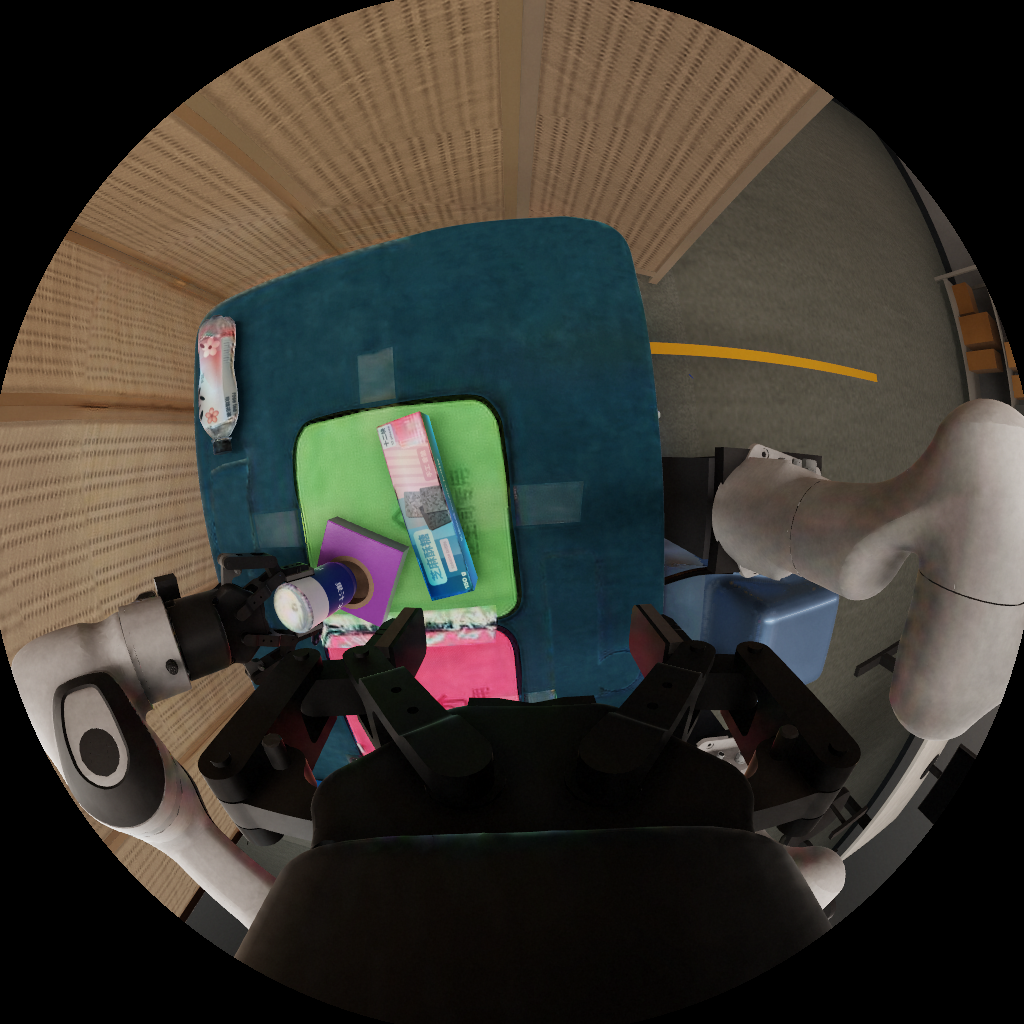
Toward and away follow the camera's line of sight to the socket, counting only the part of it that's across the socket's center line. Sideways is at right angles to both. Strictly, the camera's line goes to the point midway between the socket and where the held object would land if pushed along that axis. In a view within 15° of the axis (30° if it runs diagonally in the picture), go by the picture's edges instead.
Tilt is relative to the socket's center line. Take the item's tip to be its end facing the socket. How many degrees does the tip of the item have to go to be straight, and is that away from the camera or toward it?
6°, away from the camera
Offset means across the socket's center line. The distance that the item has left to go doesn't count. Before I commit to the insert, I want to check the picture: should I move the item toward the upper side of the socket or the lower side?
Move it toward the lower side in the picture.
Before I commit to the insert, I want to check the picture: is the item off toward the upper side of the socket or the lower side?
It's off toward the upper side in the picture.
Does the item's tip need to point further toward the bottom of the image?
No
